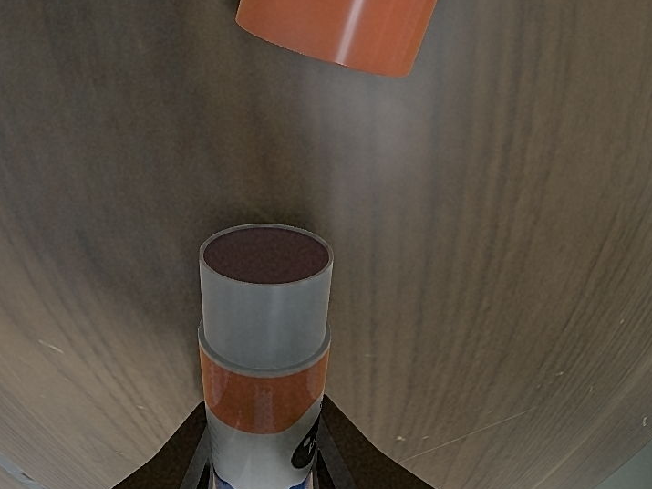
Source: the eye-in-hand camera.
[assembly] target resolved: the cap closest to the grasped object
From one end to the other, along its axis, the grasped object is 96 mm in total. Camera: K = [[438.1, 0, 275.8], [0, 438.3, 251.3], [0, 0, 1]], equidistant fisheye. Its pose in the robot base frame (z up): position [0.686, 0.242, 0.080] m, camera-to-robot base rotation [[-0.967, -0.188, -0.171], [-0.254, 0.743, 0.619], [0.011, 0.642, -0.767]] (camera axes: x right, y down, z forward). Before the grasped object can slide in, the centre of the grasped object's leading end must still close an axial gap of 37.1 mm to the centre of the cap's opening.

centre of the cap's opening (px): (324, 41)
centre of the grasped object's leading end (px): (266, 250)
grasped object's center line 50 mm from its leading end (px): (262, 430)
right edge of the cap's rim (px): (403, 68)
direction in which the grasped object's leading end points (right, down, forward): [0.03, -0.89, -0.46]
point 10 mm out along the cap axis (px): (305, 99)
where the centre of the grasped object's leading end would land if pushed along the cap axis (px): (331, 50)
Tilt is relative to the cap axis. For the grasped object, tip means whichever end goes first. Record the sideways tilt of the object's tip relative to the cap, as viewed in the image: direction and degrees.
Left, 14.6°
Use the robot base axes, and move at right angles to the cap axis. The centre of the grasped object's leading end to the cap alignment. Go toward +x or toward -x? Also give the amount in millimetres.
+x, 0.4 mm
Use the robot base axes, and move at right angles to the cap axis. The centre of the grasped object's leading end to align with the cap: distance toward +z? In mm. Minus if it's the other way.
-5.9
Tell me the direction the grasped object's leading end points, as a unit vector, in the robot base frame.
[0.22, -0.95, -0.21]
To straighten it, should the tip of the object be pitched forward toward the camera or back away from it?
The tip should be pitched forward toward the camera.
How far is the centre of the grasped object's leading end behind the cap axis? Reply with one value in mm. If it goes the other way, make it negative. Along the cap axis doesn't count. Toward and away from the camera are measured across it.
-5.7
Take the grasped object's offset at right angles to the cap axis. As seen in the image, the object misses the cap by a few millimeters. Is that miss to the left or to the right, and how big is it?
To the right, 1.4 mm
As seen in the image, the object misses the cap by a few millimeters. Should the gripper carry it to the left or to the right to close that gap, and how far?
To the left, 1.4 mm
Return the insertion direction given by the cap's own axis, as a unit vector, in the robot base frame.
[0.00, -1.00, 0.00]
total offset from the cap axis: 5.9 mm
